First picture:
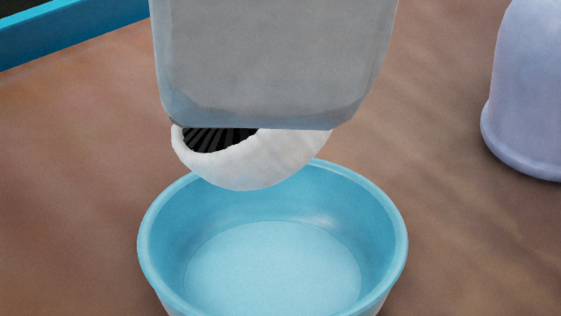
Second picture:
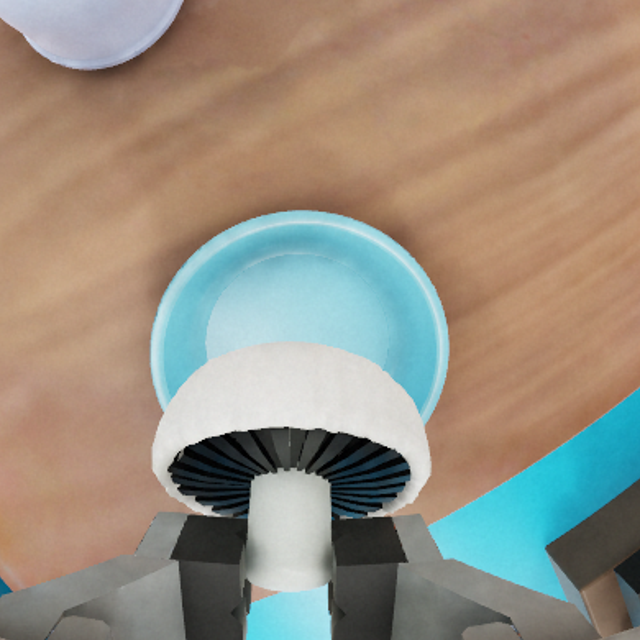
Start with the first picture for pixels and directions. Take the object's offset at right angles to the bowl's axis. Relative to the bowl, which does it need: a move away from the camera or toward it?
toward
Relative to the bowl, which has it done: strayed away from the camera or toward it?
away
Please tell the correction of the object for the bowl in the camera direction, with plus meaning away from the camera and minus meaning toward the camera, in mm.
-4.3 mm
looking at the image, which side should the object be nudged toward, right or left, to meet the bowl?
left
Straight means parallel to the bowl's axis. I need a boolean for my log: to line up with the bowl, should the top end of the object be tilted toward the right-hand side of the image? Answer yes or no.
yes
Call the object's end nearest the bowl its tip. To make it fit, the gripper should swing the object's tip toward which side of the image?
Left
